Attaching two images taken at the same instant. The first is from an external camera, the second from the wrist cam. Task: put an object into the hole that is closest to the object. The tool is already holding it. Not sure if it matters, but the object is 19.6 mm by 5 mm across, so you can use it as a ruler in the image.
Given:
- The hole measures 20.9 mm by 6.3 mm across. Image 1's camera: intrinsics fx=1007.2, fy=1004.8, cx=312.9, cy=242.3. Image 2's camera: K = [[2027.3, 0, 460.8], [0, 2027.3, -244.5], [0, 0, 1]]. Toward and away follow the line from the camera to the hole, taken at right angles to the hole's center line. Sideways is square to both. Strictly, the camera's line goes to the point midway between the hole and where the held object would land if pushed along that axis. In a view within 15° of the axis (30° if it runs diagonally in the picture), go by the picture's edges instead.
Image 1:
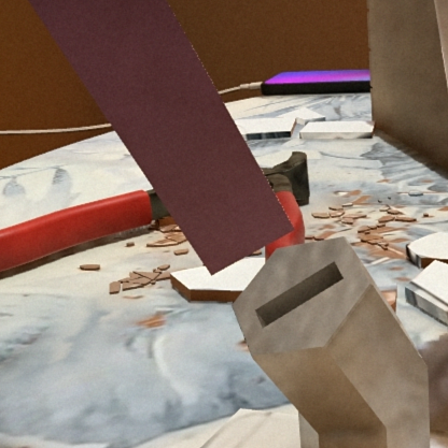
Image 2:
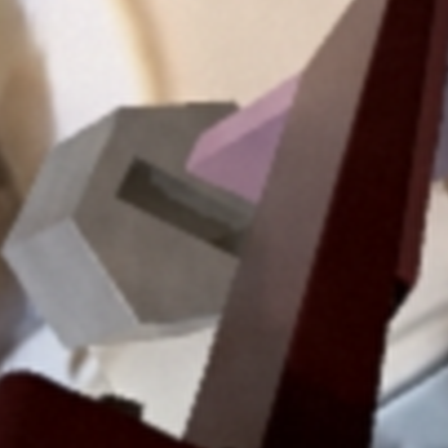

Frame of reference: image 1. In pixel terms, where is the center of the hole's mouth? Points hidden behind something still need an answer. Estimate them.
[298, 294]
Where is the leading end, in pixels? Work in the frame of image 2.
[257, 183]
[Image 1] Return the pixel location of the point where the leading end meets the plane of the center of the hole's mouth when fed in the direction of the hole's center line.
[293, 302]
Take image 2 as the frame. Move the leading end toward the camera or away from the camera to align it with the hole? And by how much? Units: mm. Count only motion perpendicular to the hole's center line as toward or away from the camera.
toward, 2.2 mm
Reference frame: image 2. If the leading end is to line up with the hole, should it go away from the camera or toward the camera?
toward
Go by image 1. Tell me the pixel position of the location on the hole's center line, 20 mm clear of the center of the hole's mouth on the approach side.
[256, 238]
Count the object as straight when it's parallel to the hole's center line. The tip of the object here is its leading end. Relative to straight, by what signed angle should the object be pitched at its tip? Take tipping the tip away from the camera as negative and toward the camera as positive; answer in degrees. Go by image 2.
+5.3°
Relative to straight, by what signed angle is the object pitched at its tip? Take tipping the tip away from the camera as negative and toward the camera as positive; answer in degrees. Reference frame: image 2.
-5.3°
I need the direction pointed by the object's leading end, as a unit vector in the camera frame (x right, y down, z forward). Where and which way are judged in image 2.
[-0.38, 0.33, 0.87]
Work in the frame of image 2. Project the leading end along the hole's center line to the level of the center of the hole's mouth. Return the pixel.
[203, 206]
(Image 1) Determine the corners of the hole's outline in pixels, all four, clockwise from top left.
[254, 310], [334, 261], [343, 278], [262, 328]
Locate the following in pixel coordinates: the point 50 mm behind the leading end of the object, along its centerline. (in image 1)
[131, 52]
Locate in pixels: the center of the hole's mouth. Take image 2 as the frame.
[189, 209]
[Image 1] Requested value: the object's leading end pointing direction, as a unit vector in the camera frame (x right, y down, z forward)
[0.38, 0.68, 0.62]
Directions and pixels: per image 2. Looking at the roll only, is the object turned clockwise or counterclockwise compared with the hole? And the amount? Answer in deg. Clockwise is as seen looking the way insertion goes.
counterclockwise, 1.1°
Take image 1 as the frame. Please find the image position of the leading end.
[250, 246]
